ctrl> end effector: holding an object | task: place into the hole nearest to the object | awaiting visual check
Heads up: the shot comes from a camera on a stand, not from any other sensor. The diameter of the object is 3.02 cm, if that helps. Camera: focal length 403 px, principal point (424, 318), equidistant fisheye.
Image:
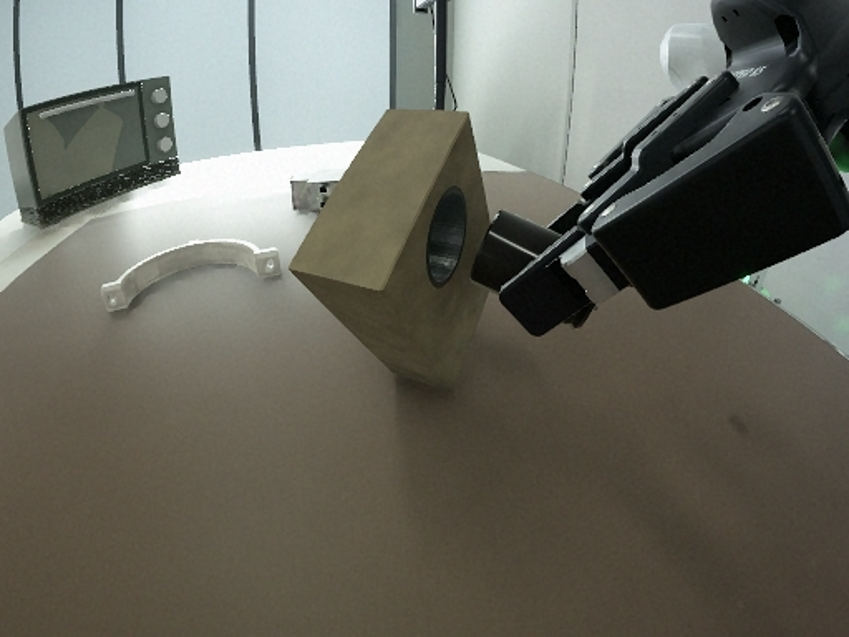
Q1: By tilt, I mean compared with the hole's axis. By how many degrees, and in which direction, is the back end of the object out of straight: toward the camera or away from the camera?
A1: 8°, away from the camera
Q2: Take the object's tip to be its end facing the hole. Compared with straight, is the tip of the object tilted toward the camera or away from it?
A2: The tip is tilted 8° toward the camera.
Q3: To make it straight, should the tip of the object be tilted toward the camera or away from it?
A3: The tip should be tilted 8° away from the camera.
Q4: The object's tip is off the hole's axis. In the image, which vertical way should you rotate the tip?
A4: Down
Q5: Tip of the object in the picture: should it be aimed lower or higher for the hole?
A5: lower
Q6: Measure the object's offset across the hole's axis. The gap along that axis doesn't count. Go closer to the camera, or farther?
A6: Closer.
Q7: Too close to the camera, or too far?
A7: Too far.
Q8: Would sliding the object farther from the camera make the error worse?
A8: Yes
